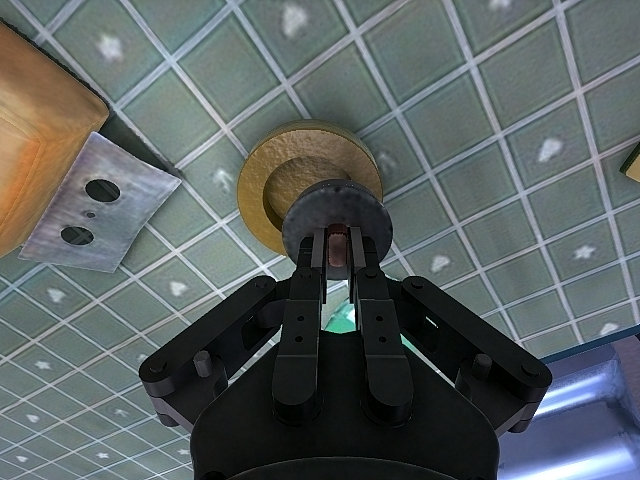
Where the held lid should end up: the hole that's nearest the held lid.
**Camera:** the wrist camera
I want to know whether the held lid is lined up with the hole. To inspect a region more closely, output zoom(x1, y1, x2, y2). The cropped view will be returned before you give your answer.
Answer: zoom(200, 80, 420, 300)
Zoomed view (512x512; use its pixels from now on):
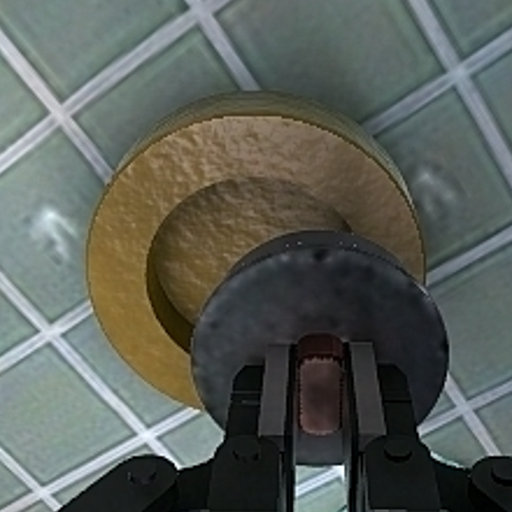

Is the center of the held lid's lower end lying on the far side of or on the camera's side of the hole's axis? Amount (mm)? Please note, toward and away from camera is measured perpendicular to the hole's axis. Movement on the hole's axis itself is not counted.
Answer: Camera's side, 1 mm

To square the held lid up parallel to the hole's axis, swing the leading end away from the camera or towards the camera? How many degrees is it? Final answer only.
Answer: Towards, 0.2°

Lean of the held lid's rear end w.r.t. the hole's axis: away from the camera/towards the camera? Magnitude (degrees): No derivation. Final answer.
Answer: Towards, 0.2°
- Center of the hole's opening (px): (255, 283)
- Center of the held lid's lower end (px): (317, 330)
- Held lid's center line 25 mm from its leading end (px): (319, 385)
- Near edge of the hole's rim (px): (255, 176)
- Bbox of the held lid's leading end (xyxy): [208, 228, 427, 419]
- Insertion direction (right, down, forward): [0.01, -0.54, 0.84]
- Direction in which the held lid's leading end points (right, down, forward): [0.02, -0.54, 0.84]
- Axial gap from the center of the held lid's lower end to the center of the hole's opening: 27 mm
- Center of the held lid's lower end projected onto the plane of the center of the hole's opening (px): (315, 282)
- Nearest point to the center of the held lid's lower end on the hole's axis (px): (251, 332)
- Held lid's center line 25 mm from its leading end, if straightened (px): (320, 385)
